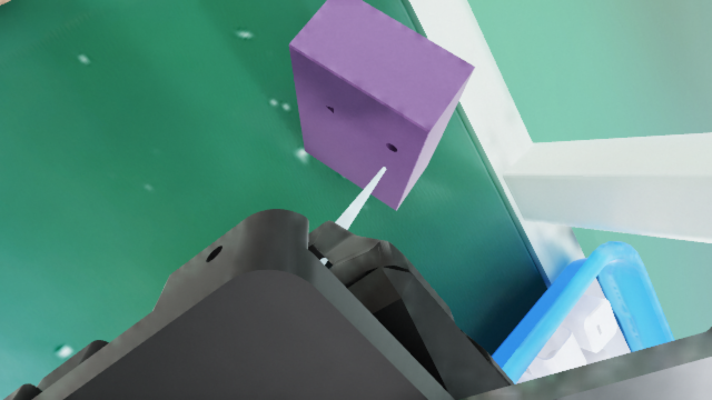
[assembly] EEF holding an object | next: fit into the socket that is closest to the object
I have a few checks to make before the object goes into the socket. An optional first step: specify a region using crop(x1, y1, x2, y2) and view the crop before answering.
crop(310, 90, 460, 240)
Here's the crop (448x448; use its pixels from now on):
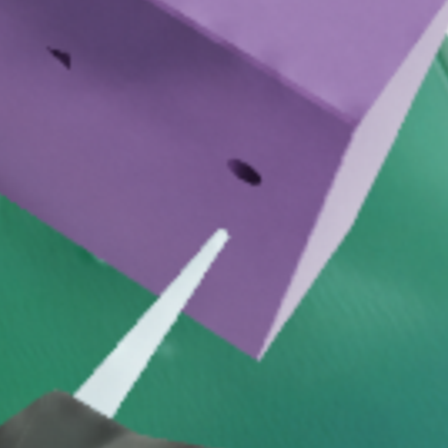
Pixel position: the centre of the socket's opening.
(244, 171)
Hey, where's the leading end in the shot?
(223, 233)
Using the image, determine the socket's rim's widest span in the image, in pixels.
41 px
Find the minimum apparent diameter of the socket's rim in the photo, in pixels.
16 px
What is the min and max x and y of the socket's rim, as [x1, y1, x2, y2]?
[226, 158, 261, 185]
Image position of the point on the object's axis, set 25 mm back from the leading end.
(111, 382)
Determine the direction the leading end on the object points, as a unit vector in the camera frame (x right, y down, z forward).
[0.54, -0.72, 0.45]
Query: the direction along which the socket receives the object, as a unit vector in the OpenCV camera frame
[0.56, -0.78, 0.28]
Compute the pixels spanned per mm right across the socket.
7.8
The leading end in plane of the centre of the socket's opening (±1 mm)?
No
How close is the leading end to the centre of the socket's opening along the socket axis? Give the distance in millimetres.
10.3 mm
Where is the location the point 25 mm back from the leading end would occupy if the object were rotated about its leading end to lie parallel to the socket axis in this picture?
(107, 394)
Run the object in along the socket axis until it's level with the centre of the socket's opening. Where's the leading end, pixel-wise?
(268, 170)
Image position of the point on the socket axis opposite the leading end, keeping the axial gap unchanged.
(199, 233)
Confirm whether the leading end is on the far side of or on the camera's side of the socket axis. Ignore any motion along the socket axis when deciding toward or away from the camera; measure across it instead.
Camera's side
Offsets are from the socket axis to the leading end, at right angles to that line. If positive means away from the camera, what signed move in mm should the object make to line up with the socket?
+4.6 mm
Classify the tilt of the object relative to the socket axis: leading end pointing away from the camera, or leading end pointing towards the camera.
Away
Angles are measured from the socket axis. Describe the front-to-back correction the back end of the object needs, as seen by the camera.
Leaning away from the camera
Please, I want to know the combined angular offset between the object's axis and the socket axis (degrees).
11 degrees
